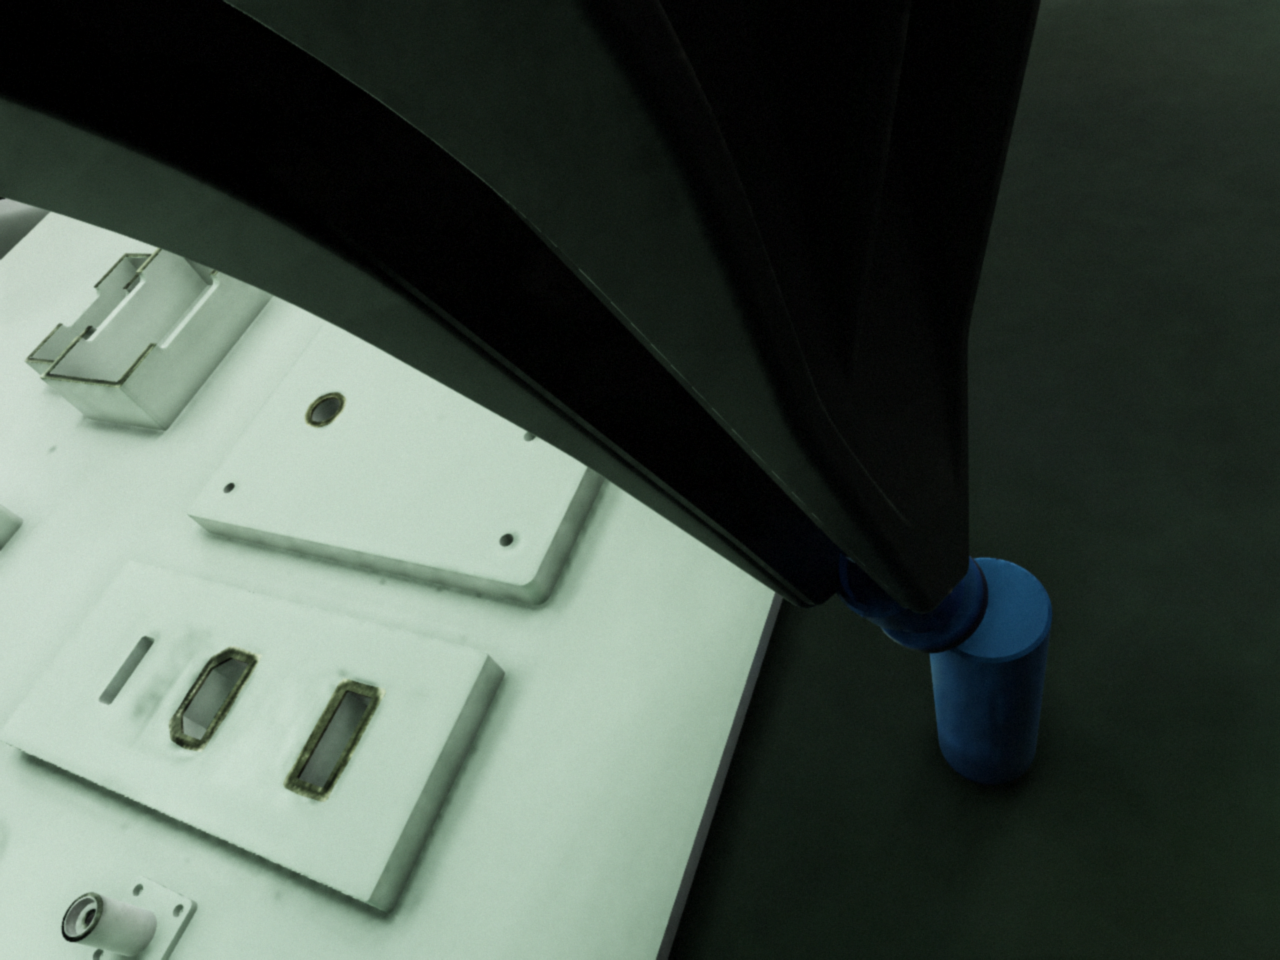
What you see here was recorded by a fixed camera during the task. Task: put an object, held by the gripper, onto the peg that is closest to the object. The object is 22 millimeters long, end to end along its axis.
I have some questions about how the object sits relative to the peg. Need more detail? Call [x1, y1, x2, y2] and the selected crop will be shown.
[720, 420, 1140, 840]
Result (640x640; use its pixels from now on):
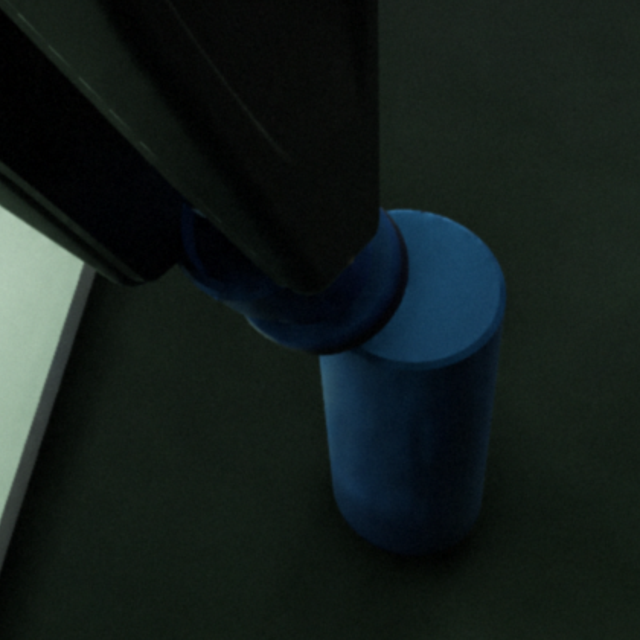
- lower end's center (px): [325, 273]
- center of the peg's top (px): [406, 284]
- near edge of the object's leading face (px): [334, 356]
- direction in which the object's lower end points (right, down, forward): [0.64, 0.38, 0.67]
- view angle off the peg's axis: 28°
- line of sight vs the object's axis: 29°
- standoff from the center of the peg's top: 7.6 mm
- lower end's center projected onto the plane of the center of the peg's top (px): [329, 315]
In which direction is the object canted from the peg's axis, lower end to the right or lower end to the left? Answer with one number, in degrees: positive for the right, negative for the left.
21
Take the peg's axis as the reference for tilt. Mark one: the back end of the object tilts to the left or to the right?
left
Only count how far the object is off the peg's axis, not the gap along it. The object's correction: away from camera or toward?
Away from the camera.
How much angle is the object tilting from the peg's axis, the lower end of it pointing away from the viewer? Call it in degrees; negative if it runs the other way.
11
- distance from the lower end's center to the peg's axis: 7.3 mm
